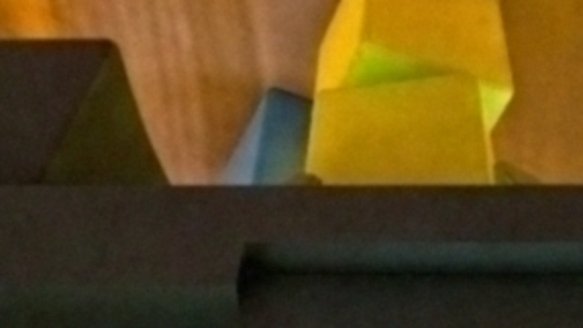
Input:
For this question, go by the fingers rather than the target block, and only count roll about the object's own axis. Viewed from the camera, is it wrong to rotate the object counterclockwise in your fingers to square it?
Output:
Yes
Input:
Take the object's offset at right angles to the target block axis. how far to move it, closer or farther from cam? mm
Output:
closer, 2.6 mm
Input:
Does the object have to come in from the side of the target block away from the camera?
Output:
Yes
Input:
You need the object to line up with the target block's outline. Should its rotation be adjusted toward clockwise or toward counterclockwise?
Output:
It should be adjusted toward clockwise.
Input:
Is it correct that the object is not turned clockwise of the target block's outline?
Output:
Yes
